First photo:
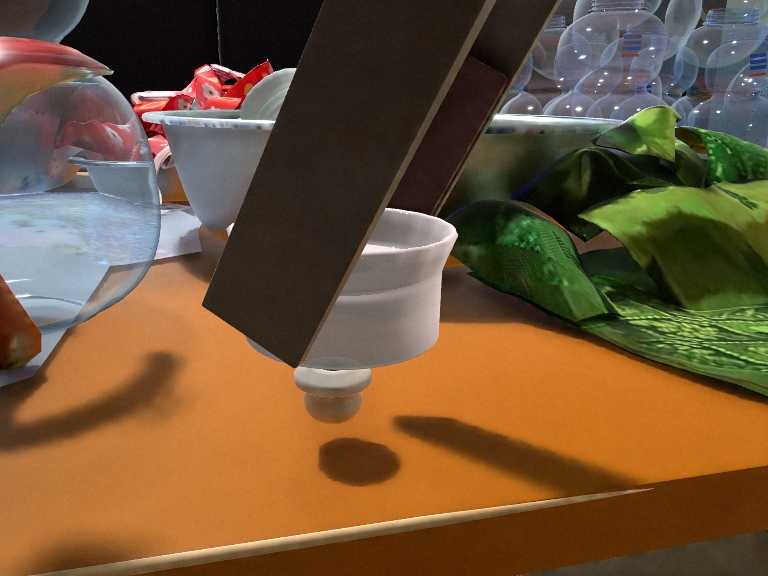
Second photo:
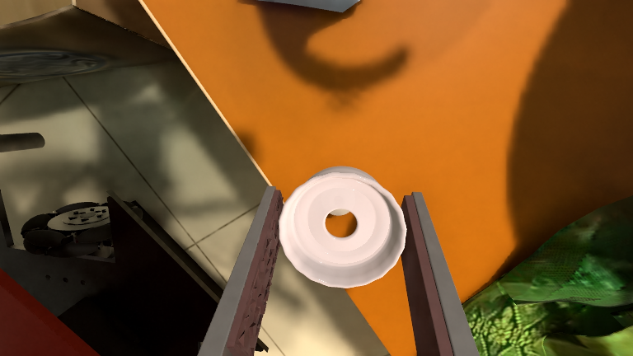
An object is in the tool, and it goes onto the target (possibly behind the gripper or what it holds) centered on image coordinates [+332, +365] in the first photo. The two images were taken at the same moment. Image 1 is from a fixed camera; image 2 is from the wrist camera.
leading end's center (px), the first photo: [342, 330]
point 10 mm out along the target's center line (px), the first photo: [331, 322]
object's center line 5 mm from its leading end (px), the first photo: [342, 308]
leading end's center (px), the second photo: [341, 210]
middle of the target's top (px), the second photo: [338, 200]
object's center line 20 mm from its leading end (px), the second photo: [340, 230]
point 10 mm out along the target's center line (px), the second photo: [337, 208]
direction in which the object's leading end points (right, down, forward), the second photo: [0.11, -0.27, 0.96]
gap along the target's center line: 7.8 mm
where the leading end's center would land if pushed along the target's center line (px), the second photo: [341, 204]
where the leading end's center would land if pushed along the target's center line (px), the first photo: [342, 363]
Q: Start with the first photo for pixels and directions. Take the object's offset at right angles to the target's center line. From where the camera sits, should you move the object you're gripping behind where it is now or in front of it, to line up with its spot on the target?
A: In front
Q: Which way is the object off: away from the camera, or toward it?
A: away
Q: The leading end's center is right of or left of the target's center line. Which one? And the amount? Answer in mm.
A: right, 2.4 mm
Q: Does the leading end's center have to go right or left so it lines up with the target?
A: left
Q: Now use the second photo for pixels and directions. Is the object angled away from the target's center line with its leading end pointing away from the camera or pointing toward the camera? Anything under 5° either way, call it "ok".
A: ok
